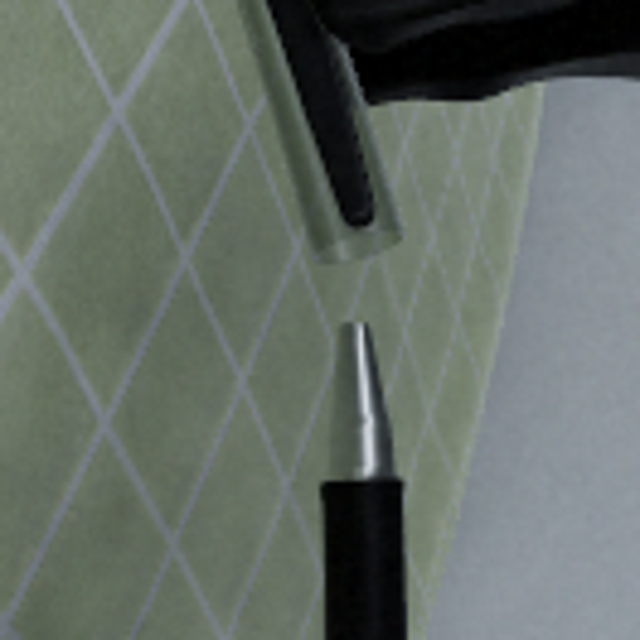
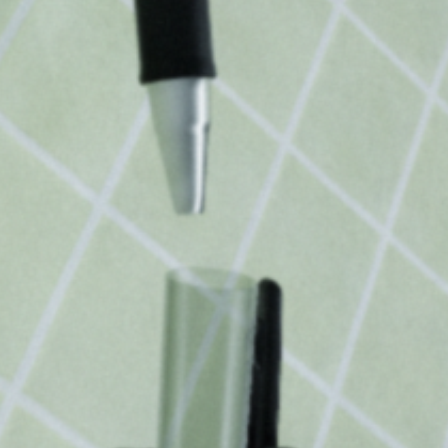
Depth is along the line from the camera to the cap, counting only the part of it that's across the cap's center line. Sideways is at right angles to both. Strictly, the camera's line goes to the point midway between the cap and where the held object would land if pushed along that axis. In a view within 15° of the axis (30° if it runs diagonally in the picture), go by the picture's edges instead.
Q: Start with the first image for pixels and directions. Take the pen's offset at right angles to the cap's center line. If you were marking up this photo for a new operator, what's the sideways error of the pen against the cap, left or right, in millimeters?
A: Left, 2.6 mm
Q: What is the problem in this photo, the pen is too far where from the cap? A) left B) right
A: A
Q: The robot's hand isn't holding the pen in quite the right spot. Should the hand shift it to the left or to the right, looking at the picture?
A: It should shift it to the right.
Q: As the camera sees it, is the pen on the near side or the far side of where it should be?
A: the far side
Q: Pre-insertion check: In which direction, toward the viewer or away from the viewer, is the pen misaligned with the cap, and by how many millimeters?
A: Away from the viewer, 1.6 mm
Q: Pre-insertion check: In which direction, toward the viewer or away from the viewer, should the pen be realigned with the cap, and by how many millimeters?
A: Toward the viewer, 1.6 mm
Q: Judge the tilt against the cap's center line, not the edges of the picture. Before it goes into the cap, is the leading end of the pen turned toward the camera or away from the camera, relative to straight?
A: toward
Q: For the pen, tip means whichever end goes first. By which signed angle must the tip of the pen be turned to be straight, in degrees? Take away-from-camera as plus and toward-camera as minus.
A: +2.9°
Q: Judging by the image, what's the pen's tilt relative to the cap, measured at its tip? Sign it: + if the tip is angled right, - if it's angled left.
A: 10.9°
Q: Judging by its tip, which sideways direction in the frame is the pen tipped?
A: Right
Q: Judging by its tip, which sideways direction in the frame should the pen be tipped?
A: Left
